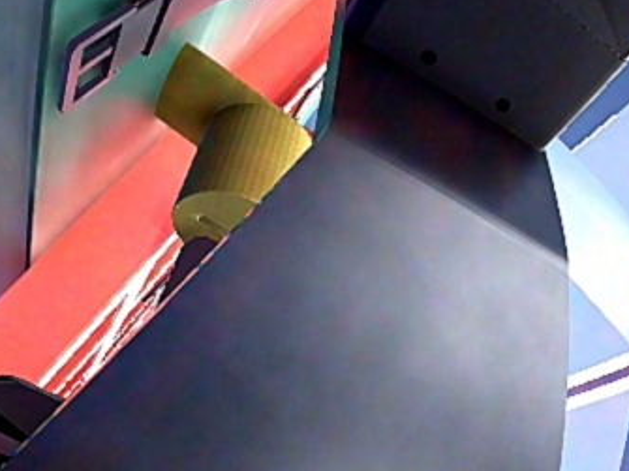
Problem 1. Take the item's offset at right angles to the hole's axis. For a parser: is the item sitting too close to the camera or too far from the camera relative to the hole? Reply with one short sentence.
It is too far from the camera.

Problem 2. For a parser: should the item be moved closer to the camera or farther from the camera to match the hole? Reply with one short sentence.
It should be moved closer to the camera.

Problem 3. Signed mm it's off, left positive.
2 mm

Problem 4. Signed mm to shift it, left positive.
-2 mm

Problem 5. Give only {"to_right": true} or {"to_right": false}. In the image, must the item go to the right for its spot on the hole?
{"to_right": true}
